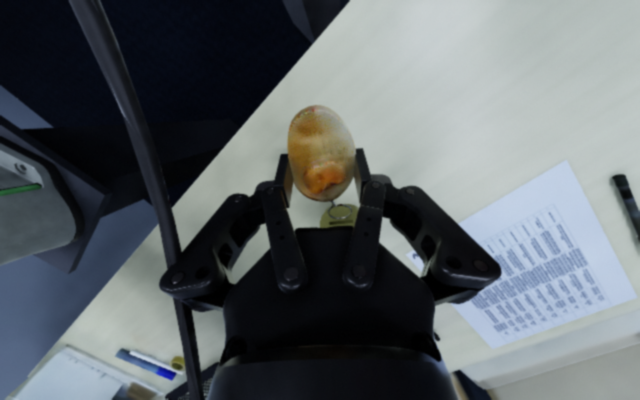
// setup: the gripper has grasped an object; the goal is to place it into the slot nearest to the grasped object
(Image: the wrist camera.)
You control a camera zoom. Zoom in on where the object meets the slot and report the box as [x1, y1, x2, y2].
[300, 140, 400, 240]
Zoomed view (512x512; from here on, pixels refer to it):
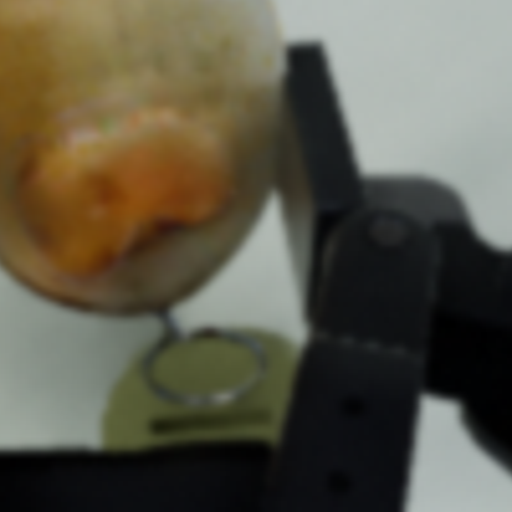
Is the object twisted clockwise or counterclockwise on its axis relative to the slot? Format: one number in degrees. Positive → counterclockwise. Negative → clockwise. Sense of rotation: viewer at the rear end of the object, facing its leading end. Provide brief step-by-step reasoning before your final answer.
Across its leading end, its midline runs from (181, 405) to (235, 400)
Matched to the slot, that would run from (181, 405) to (236, 400)
So it's rolled about 1° counterclockwise
Answer: 1
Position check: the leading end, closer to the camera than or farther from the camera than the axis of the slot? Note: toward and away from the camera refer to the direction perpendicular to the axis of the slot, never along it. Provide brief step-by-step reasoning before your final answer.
Leading end at (208, 403), slot at (211, 422)
Gap along the axis ≈ 11.5 mm
Pushed straight in, it lands at (213, 430)
Its miss has a component of 9.1 px closer to the camera
Scale that way ≈ 3.85 px/mm
Offset = 9.1 / 3.85 = 2.4 mm
Answer: closer
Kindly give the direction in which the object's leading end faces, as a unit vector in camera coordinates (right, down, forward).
[0.15, 0.62, 0.77]
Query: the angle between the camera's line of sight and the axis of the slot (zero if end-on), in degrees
32 degrees
